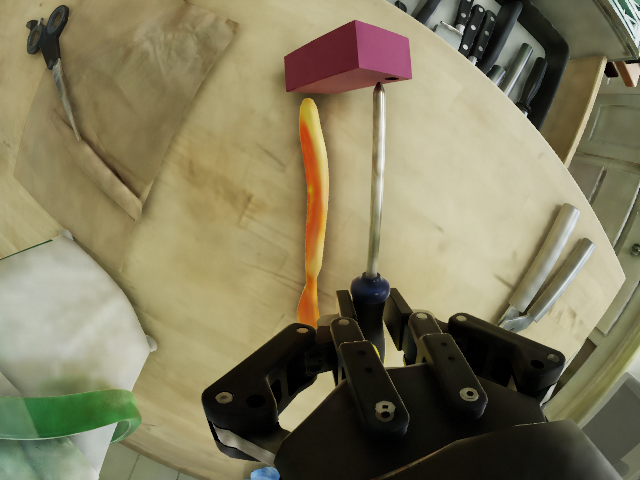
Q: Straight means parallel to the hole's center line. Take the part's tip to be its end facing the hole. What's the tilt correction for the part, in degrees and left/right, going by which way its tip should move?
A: 3° left

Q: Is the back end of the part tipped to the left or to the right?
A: left

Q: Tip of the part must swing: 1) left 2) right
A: 1

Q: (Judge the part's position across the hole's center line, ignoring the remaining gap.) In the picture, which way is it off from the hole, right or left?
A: left

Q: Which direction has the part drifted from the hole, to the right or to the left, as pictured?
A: It has drifted to the left.
